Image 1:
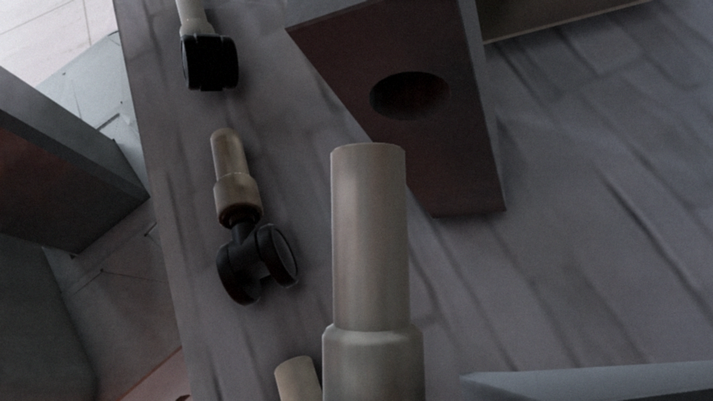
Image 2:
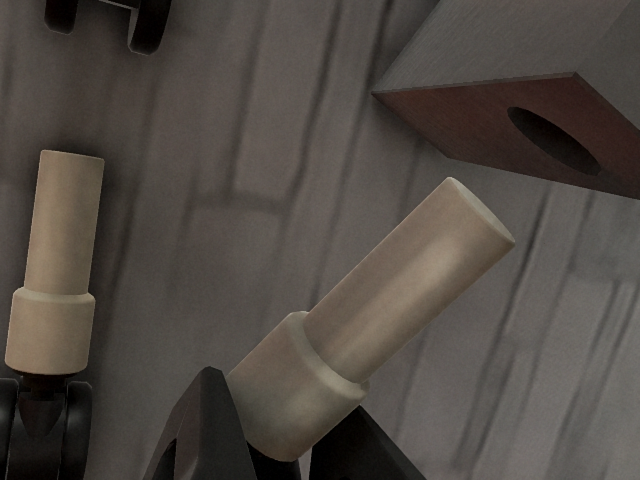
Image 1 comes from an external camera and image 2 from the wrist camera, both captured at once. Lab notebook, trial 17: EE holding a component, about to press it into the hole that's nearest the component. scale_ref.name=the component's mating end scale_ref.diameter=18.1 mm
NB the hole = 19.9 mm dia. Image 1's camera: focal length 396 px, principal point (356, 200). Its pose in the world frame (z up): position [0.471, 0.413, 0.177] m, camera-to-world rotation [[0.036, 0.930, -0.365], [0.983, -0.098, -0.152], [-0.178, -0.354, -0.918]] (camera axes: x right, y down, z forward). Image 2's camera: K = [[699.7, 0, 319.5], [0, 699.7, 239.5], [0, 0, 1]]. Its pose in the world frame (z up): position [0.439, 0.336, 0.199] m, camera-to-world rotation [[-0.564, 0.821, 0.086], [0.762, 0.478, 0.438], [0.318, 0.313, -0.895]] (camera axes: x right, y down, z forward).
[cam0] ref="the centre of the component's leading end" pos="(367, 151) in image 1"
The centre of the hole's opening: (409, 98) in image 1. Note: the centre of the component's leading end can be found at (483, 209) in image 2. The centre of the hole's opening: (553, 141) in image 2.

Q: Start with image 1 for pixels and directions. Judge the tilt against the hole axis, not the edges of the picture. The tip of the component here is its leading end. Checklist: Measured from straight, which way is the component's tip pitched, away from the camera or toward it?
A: The tip is pitched 15° toward the camera.

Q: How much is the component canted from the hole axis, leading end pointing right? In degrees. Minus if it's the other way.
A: -1

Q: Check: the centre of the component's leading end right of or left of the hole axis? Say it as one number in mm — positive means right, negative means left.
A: -10

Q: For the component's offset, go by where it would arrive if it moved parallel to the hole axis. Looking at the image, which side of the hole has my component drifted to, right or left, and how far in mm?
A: Left, 10 mm

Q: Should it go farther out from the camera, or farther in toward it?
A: Farther out from the camera, 8 mm.

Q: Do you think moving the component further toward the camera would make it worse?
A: Yes
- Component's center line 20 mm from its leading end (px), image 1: (370, 245)
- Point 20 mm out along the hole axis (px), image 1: (411, 172)
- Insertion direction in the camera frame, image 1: [0.02, -0.93, 0.36]
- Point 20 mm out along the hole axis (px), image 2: (483, 230)
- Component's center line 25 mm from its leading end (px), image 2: (377, 308)
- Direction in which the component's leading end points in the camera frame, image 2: [0.67, -0.68, -0.29]
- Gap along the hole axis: 18 mm
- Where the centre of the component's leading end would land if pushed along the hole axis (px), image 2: (553, 119)
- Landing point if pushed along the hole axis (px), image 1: (368, 79)
